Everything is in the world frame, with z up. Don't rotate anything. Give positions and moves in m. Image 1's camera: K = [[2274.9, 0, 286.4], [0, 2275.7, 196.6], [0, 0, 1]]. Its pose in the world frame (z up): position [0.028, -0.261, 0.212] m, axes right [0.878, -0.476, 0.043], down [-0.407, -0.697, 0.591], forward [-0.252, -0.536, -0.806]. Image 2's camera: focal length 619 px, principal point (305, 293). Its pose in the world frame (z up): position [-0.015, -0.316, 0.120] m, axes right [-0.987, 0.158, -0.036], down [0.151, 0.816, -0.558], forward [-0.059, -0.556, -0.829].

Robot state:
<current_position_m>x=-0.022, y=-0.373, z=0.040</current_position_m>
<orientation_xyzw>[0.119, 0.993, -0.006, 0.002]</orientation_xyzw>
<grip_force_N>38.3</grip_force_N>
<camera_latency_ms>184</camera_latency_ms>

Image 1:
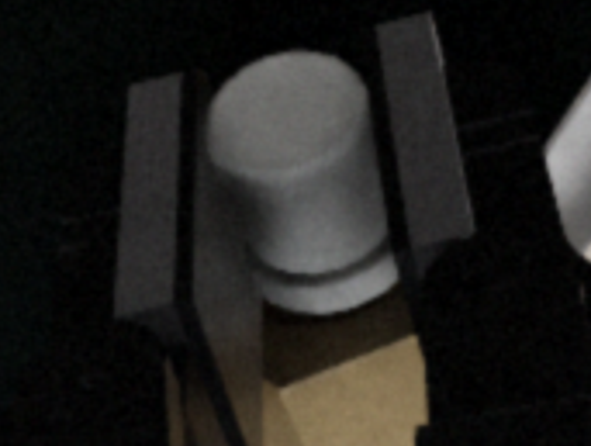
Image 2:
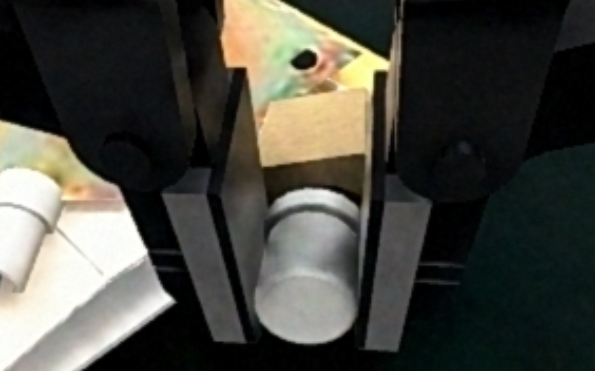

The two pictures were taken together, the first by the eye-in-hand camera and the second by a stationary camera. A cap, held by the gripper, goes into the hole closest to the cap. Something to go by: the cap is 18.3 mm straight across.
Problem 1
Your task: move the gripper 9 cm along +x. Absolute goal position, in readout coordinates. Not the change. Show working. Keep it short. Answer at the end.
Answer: Now at x=-0.022, y=-0.373, z=0.040
Move by x=0.090, y=0.000, z=0.000
x: -0.022 + 0.090 = 0.068
y: -0.373 + 0.000 = -0.373
z: 0.040 + 0.000 = 0.040
So: x=0.068, y=-0.373, z=0.040
